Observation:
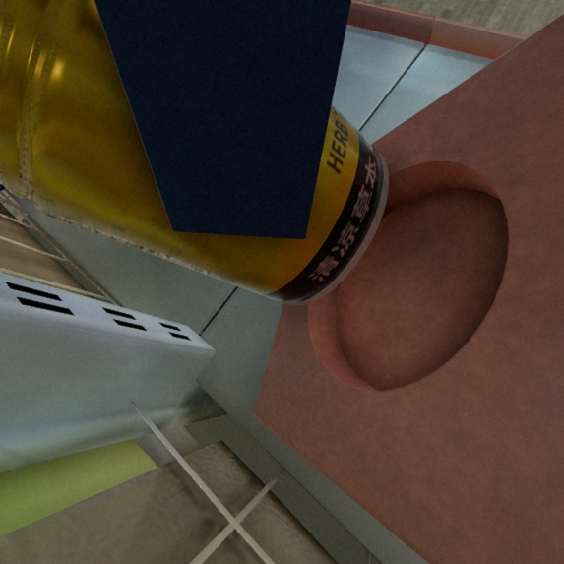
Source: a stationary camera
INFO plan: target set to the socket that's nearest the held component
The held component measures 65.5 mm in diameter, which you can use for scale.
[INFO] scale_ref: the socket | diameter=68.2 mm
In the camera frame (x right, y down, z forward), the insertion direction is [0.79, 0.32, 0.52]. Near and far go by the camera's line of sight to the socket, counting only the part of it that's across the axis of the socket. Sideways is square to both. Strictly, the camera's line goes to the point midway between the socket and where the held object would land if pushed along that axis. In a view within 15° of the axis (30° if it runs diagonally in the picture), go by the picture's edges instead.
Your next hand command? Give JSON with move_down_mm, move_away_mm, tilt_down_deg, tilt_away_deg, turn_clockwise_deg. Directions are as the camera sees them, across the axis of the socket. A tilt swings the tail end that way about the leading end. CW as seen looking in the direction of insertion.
{"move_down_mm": 3.4, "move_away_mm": -34.3, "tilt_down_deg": 2, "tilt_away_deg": 2, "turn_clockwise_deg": 0}
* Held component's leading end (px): [319, 226]
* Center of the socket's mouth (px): [376, 269]
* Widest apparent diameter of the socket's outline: 250 px
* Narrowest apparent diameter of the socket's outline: 173 px
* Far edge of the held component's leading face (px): [290, 211]
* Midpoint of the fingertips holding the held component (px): [250, 144]
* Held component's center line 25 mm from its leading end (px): [262, 191]
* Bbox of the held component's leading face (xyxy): [272, 147, 388, 305]
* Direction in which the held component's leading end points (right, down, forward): [0.76, 0.33, 0.55]
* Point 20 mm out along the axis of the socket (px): [324, 241]

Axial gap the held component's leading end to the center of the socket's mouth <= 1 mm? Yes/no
No
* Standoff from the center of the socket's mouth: 6.5 mm
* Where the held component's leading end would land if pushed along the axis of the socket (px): [331, 233]
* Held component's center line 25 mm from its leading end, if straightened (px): [261, 193]
